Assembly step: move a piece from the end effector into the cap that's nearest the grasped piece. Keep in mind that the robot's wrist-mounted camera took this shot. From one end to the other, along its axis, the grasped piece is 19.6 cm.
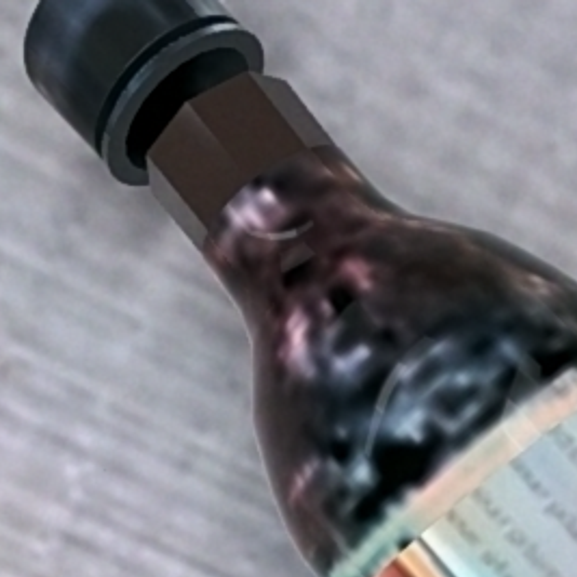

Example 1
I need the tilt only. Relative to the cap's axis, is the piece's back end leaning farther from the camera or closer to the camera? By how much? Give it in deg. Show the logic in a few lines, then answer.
If it were straight, the piece would be seen about 67° from end-on
It's seen about 66° from end-on
Its back end leans 67 - 66 = 1° closer to the camera, so its leading end points farther from the camera
Final answer: 1° closer

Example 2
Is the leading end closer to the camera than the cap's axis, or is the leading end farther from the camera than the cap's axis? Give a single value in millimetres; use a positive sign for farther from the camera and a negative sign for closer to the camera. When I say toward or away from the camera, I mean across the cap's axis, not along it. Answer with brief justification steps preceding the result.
Leading end at (217, 135), cap at (188, 110)
Gap along the axis ≈ 11.4 mm
Pushed straight in, it lands at (158, 71)
Its miss has a component of 49.1 px closer to the camera
Scale that way ≈ 3.42 px/mm
Offset = 49.1 / 3.42 = 14.4 mm
Final answer: -14.4

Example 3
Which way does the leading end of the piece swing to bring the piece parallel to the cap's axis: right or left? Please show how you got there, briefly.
Leading end at (217, 135)
50 mm back along its center line: (441, 414)
If it were straight, that would be at (460, 399)
The difference has a component of 23.6 px left
At about 6.57 px/mm, that's 23.6 / 6.57 = 3.6 mm
Its back end leans asin(3.6 / 50) = 4° that way, so its leading end points right
Final answer: Left
